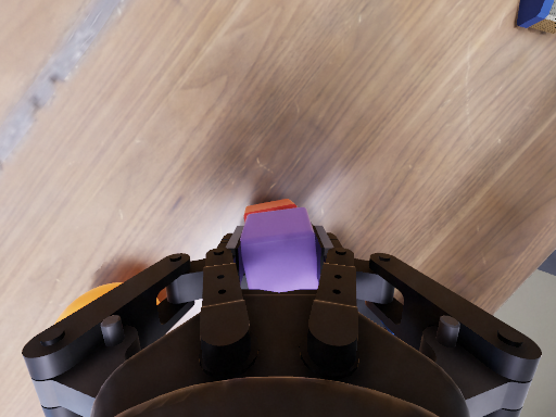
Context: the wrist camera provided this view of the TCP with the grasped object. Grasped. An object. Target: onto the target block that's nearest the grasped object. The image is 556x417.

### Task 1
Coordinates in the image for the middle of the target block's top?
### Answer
(274, 234)
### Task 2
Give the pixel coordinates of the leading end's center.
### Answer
(280, 235)
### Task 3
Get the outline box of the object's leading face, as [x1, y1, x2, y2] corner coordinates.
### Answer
[247, 205, 311, 263]
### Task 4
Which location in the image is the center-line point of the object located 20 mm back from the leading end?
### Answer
(280, 250)
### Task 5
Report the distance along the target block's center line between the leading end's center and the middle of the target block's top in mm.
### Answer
Can't tell exactly from this far: about 0 to 14 mm. A closer look would help.
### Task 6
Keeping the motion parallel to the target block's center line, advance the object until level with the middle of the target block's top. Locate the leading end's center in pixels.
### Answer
(278, 232)
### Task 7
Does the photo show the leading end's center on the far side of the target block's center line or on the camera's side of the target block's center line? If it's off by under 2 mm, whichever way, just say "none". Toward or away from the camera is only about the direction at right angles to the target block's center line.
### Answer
none
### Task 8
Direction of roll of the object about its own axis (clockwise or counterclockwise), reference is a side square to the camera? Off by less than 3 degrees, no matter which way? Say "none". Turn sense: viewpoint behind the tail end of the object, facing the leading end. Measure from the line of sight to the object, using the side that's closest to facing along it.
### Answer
counterclockwise
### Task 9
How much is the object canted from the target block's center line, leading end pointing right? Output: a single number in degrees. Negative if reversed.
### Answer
9
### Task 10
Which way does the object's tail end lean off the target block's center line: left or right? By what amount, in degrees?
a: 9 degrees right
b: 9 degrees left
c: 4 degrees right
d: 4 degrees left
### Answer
b
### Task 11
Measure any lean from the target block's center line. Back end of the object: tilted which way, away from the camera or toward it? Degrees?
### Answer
Away from the camera, 10°
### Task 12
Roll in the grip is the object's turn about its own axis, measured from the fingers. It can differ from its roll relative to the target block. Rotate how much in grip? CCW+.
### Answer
-8°
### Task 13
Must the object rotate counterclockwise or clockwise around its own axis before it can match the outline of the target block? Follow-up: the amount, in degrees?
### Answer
2 degrees counterclockwise
